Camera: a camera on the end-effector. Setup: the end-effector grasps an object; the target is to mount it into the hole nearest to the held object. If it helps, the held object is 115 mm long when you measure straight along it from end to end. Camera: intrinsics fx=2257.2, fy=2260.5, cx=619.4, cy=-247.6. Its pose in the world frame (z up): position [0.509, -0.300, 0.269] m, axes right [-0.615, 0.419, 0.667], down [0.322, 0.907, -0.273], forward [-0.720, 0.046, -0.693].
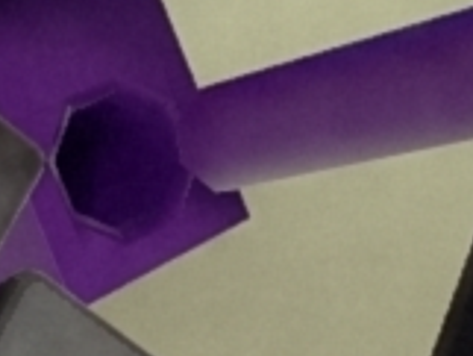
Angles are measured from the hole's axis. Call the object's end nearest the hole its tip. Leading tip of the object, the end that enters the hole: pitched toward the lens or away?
Away
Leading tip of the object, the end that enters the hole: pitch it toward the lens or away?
Toward the lens
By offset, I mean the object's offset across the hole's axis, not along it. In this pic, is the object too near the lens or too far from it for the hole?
Too far
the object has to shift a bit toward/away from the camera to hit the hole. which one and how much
toward, 4.6 mm
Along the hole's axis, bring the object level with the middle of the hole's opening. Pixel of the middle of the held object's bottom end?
(169,152)
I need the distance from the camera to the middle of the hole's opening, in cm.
20.6 cm
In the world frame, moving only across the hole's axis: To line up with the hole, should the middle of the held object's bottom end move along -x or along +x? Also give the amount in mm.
4.4 mm +x
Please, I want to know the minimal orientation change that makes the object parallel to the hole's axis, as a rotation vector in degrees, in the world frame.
[-1, -8, 0]
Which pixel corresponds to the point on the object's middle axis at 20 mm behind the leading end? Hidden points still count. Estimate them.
(318,113)
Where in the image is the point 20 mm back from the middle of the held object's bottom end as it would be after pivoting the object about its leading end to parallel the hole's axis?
(347,101)
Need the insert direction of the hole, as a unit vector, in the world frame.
[0.00, 0.00, -1.00]
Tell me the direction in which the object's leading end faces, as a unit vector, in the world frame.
[-0.14, 0.02, -0.99]
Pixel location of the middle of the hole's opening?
(124,159)
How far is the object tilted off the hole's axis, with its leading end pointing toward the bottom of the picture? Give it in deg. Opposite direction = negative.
-1
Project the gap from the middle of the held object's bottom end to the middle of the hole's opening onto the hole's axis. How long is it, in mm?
7.3 mm
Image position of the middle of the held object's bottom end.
(213,140)
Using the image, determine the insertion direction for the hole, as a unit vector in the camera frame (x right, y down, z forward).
[-0.67, 0.27, 0.69]
